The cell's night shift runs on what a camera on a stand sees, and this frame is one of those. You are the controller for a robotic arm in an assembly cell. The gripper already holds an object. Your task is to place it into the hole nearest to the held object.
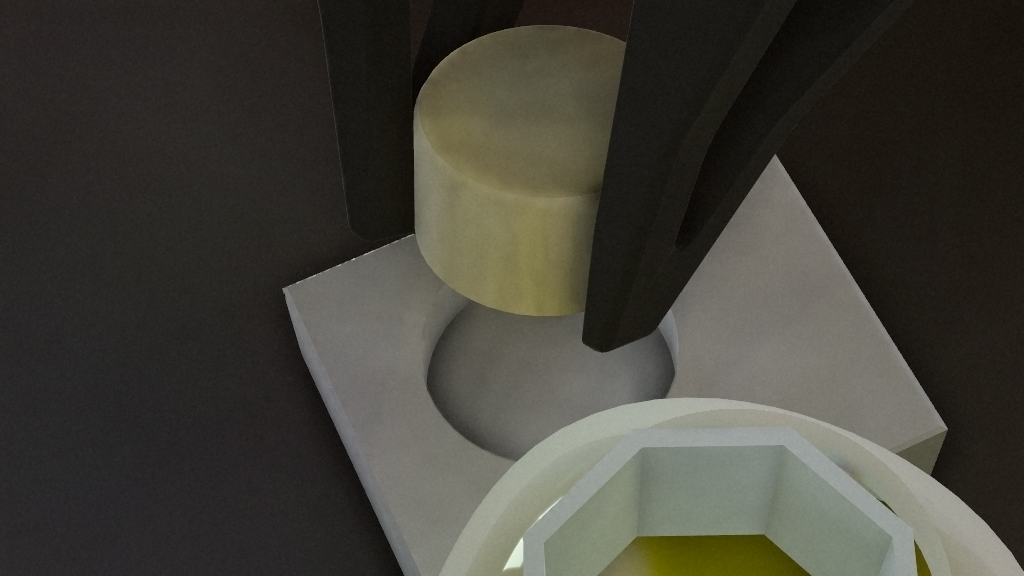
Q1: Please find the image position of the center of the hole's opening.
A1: [549, 346]
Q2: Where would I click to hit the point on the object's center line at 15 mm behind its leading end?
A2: [546, 138]
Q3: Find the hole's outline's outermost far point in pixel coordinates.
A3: [543, 233]
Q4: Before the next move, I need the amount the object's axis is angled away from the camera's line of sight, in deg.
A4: 45°
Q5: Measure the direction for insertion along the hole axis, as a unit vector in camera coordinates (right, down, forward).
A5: [0.04, 0.47, 0.88]
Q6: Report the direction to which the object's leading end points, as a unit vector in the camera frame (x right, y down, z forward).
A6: [-0.02, 0.68, 0.73]
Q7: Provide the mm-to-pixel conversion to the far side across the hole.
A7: 6.0
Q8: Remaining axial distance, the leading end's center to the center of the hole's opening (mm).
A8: 36 mm
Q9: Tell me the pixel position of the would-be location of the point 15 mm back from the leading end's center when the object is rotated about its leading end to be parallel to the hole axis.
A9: [540, 162]
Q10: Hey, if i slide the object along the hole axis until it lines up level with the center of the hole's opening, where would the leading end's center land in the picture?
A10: [549, 344]
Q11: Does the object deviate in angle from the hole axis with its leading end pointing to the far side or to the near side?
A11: near side
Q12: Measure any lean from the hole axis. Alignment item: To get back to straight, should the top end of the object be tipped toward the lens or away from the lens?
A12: The top end should be tipped 15° toward the lens.
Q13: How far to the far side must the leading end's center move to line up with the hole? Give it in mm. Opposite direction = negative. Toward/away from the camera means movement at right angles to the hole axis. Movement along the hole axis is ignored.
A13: 0
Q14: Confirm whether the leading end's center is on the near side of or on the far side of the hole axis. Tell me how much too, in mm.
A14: 0 mm
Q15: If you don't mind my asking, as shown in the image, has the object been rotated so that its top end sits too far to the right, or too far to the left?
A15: Its top end sits 4° too far to the right.
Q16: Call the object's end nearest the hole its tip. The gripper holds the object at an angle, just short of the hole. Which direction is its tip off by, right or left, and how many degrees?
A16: Left, 4 degrees
